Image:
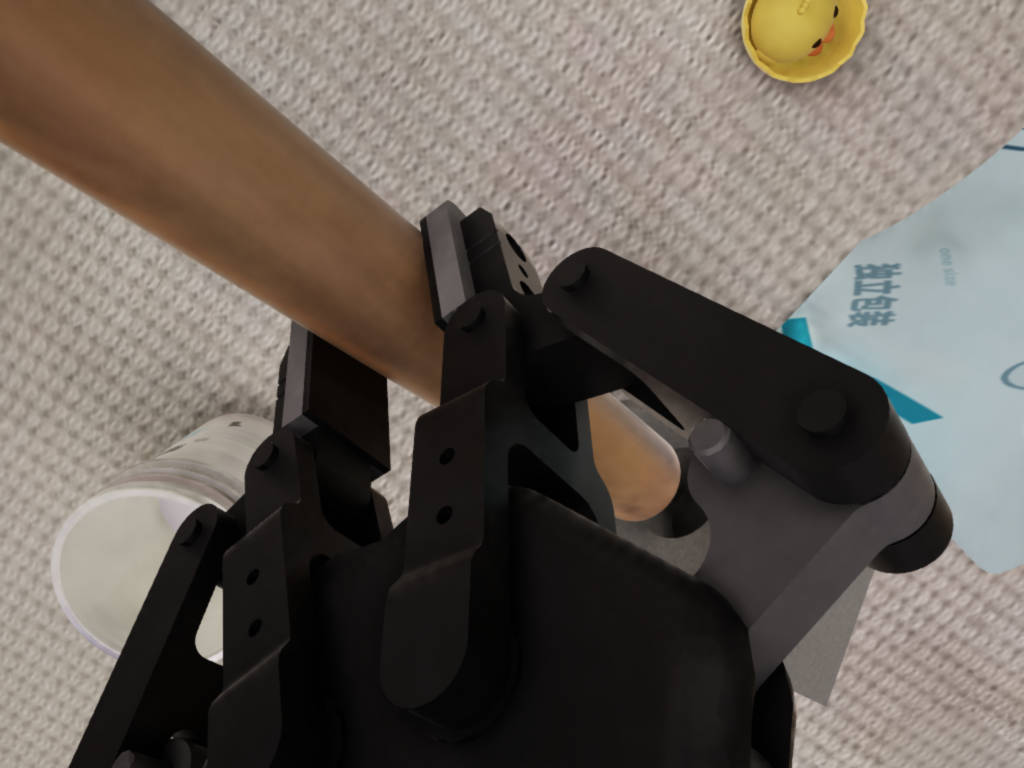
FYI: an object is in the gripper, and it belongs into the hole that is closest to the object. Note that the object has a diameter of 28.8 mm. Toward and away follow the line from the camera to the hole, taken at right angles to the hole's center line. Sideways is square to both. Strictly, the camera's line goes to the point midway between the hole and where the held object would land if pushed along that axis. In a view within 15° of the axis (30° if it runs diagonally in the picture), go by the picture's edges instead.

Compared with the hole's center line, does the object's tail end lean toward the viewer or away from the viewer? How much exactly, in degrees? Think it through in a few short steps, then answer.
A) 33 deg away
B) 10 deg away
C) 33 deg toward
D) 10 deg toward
Leading end at (638, 477)
50 mm back along its center line: (563, 423)
If it were straight, that would be at (542, 410)
The difference has a component of 22.3 px toward the viewer
At about 2.51 px/mm, that's 22.3 / 2.51 = 8.9 mm
Its tail end leans asin(8.9 / 50) = 10° that way, so its leading end points away from the viewer
So: D
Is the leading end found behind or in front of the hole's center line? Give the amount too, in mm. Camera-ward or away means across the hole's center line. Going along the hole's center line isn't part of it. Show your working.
Leading end at (638, 477), hole at (677, 491)
Gap along the axis ≈ 15.6 mm
Pushed straight in, it lands at (664, 495)
Its miss has a component of 8.7 px away from the viewer
Scale that way ≈ 2.51 px/mm
Offset = 8.7 / 2.51 = 3.5 mm
So: 3.5 mm behind
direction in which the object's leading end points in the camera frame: [0.52, 0.38, 0.76]
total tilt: 10 deg
